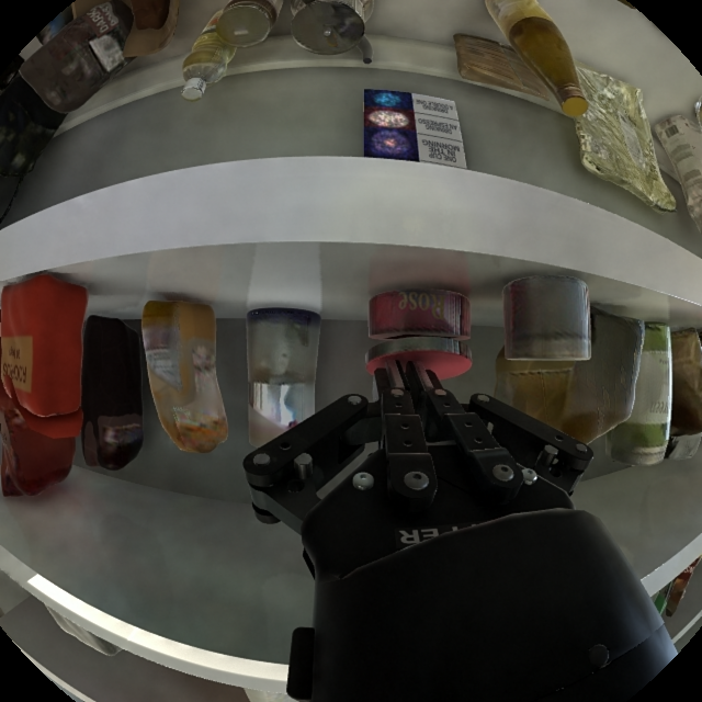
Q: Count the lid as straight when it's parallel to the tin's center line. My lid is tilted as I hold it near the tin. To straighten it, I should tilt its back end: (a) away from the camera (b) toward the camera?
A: a
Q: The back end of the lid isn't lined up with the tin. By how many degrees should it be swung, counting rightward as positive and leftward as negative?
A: -3°
